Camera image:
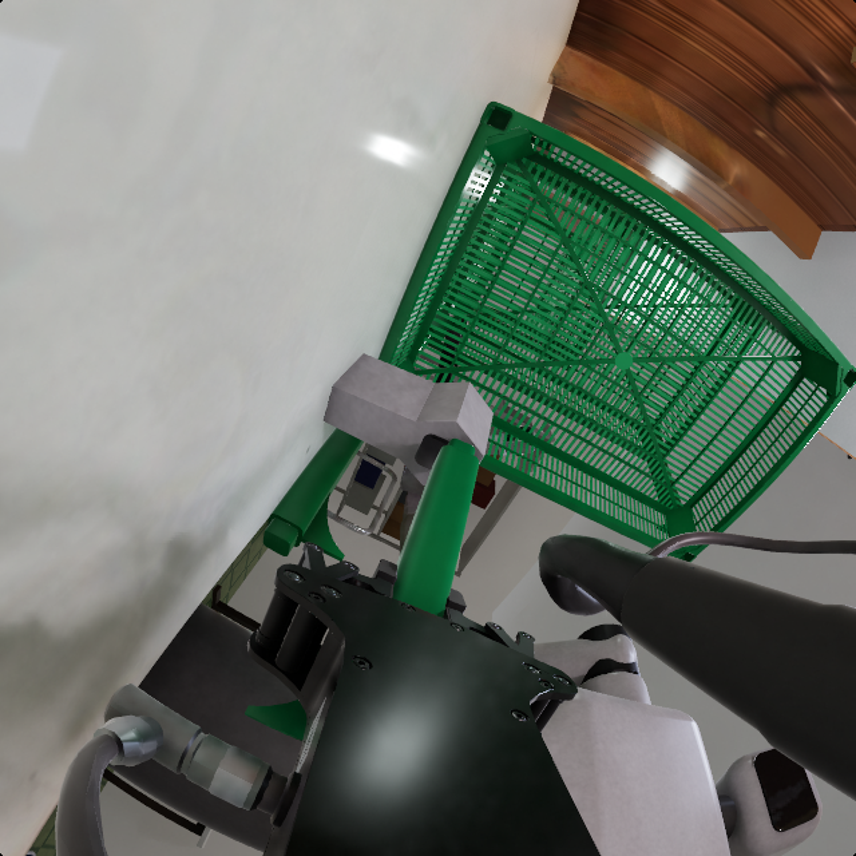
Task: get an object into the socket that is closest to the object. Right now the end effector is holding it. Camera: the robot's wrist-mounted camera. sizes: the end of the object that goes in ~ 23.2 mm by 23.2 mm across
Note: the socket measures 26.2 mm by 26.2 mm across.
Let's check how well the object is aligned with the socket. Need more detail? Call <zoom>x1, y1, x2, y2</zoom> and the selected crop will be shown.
<zoom>360, 390, 510, 540</zoom>
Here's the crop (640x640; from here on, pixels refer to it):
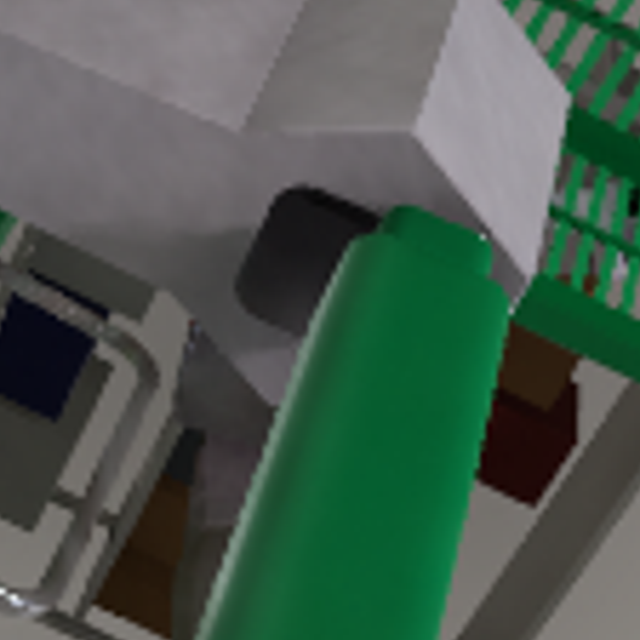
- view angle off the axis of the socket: 38°
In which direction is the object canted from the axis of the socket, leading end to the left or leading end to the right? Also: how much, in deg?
0°
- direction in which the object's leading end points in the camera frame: [0.22, -0.52, 0.82]
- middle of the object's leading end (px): (425, 260)
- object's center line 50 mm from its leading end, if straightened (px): (352, 502)
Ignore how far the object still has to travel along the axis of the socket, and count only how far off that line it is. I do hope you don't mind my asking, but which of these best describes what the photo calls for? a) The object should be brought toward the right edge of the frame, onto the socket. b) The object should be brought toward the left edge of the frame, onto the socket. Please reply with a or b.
b
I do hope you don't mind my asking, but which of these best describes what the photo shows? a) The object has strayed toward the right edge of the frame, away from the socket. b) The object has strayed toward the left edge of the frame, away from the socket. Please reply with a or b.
a
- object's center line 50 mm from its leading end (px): (354, 503)
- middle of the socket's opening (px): (336, 278)
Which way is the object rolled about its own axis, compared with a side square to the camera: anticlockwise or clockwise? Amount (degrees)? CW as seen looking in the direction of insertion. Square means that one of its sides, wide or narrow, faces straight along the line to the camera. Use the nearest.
clockwise, 9°
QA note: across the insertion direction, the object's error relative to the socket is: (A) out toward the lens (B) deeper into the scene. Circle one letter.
A
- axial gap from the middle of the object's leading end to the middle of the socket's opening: 2 mm
